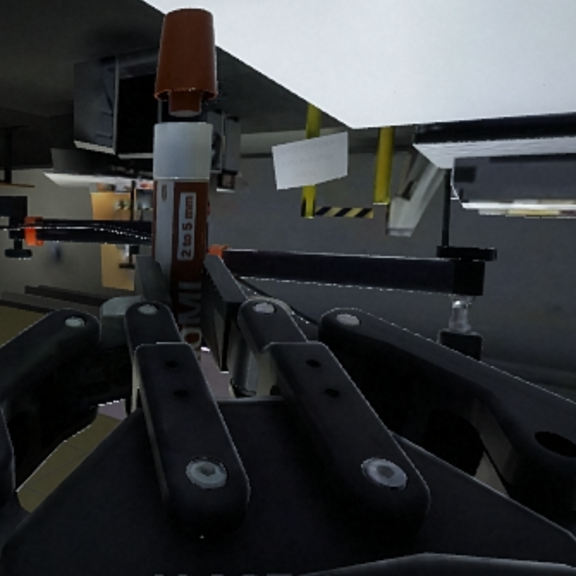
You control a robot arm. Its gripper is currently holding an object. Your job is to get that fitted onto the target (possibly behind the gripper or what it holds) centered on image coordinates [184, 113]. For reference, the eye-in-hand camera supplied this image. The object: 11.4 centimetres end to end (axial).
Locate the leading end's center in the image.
[183, 124]
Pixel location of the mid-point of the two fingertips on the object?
[174, 282]
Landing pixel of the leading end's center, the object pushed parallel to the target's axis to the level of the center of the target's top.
[183, 116]
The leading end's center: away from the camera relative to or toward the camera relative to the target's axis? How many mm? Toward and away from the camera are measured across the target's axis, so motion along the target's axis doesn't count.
Unclear from this view: probably between 2.0 mm toward and 10.0 mm away. I'd look again from closer, or from another side.
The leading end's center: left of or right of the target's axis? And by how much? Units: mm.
Left, 0.3 mm
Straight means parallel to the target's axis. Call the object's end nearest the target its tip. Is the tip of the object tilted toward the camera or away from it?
toward
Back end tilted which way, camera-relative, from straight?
Away from the camera.
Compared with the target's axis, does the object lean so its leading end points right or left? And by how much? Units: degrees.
0°
